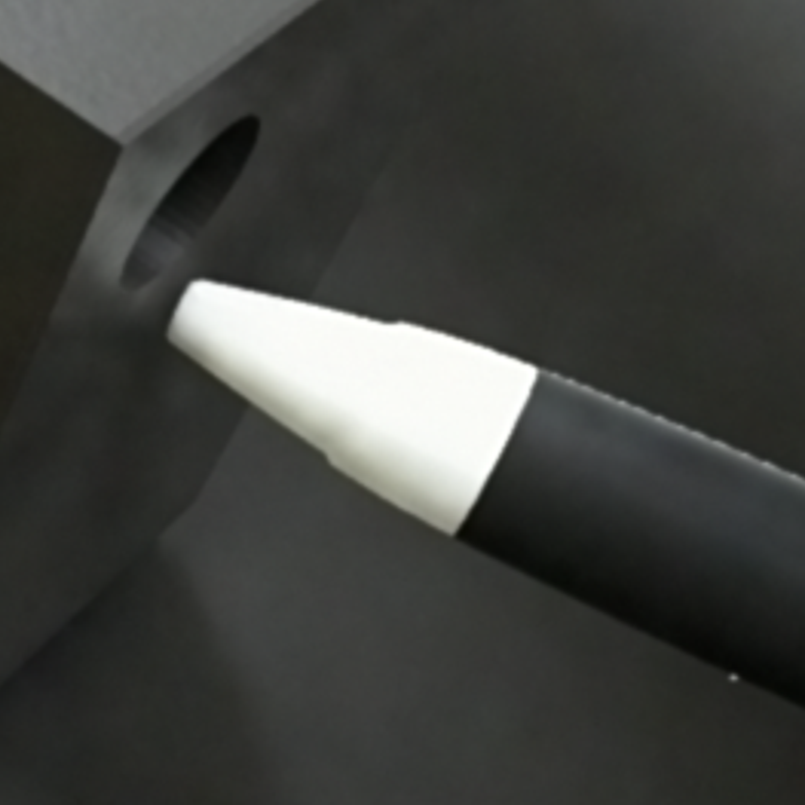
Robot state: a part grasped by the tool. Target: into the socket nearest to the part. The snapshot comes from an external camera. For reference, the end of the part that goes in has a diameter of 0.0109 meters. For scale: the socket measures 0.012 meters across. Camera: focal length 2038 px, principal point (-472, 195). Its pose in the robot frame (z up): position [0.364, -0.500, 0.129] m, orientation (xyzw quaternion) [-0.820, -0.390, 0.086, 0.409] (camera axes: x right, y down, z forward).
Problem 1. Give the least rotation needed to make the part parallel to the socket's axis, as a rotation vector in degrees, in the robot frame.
[0, 5, -12]
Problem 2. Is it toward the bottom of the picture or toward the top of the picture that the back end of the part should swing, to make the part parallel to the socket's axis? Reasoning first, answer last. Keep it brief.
Leading end at (180, 308)
20 mm back along its center line: (524, 466)
If it were straight, that would be at (485, 528)
The difference has a component of 73.0 px toward the top of the picture
At about 18.57 px/mm, that's 73.0 / 18.57 = 3.9 mm
Its back end leans asin(3.9 / 20) = 11° that way, so its leading end points toward the bottom of the picture
Answer: Down
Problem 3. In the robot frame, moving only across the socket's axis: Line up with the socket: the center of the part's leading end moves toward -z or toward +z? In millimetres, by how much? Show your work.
Move toward the bottom of the picture ≈ -5.1 mm, along [0.00, -0.60, -0.80]
Move away from the viewer ≈ -8.0 mm, along [0.00, 0.80, -0.60]
z: -5.1 × -0.8 + -8.0 × -0.6 = 8.9 mm
Answer: 8.9 mm +z
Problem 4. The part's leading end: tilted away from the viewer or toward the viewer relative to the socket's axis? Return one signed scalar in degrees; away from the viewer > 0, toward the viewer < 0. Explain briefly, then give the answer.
If it were straight, the part would be seen about 78° from end-on
It's seen about 85° from end-on
Its back end leans 85 - 78 = 7° away from the viewer, so its leading end points toward the viewer
Answer: -7
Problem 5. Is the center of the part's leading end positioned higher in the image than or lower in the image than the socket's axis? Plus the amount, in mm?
5.1 mm lower
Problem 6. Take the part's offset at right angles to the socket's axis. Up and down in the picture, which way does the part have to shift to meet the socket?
Up
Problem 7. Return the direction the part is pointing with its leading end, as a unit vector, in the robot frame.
[-0.97, -0.20, -0.09]
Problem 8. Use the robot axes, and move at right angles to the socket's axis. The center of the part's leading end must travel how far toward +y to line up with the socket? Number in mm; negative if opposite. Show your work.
Move toward the bottom of the picture ≈ -5.1 mm, along [0.00, -0.60, -0.80]
Move away from the viewer ≈ -8.0 mm, along [0.00, 0.80, -0.60]
y: -5.1 × -0.6 + -8.0 × 0.8 = -3.3 mm
Answer: -3.3
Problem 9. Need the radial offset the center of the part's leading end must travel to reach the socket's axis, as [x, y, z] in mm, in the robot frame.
[0.0, -3.4, 8.9]
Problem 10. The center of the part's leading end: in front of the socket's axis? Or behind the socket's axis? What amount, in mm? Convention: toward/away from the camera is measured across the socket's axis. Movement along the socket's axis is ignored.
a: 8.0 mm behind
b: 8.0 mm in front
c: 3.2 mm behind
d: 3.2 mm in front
a
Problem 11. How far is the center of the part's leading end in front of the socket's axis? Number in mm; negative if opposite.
-8.0
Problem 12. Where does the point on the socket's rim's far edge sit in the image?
(208, 220)
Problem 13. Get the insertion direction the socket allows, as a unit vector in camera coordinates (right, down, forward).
[-0.68, -0.57, 0.46]
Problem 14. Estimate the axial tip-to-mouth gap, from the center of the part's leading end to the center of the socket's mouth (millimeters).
1.4
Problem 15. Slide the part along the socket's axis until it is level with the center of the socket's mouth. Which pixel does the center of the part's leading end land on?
(161, 294)
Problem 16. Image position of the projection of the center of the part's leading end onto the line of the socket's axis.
(210, 219)
